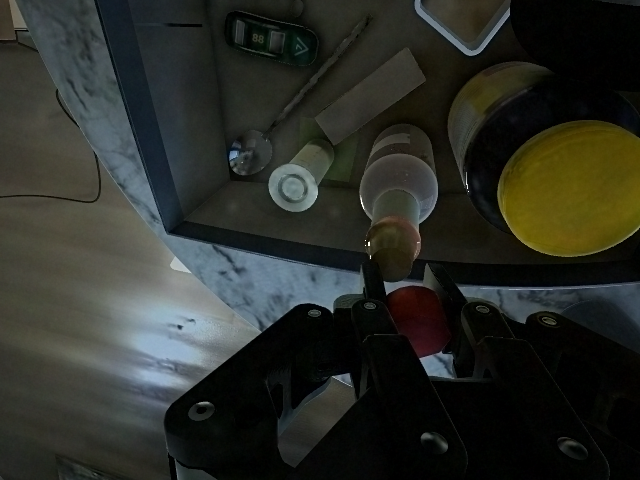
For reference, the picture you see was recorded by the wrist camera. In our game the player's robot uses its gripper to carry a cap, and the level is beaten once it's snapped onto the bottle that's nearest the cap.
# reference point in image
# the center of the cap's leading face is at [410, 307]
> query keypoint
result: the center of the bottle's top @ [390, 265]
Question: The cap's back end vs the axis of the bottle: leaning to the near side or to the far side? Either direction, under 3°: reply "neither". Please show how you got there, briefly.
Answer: Leading end at [410, 307]
10 mm back along its center line: [415, 328]
If it were straight, that would be at [410, 325]
The difference has a component of 3.0 px to the far side
At about 2.12 px/mm, that's 3.0 / 2.12 = 1.4 mm
Its back end leans asin(1.4 / 10) = 8° that way, so its leading end points to the near side
Answer: far side
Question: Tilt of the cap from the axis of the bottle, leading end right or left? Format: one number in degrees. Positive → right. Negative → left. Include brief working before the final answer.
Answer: Leading end at [410, 307]
10 mm back along its center line: [415, 328]
If it were straight, that would be at [410, 325]
The difference has a component of 5.0 px right
At about 2.85 px/mm, that's 5.0 / 2.85 = 1.8 mm
Its back end leans asin(1.8 / 10) = 10° that way, so its leading end points left
Answer: -10
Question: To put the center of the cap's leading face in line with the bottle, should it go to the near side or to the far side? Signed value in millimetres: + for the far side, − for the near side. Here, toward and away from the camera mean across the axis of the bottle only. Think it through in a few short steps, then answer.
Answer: Leading end at [410, 307], bottle at [390, 265]
Gap along the axis ≈ 22.8 mm
Pushed straight on, it lands at [411, 274]
Its miss has a component of 7.8 px to the far side
Scale that way ≈ 1.93 px/mm
Offset = 7.8 / 1.93 = 4.0 mm
Answer: -4.0
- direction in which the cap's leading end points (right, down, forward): [0.03, -0.60, 0.80]
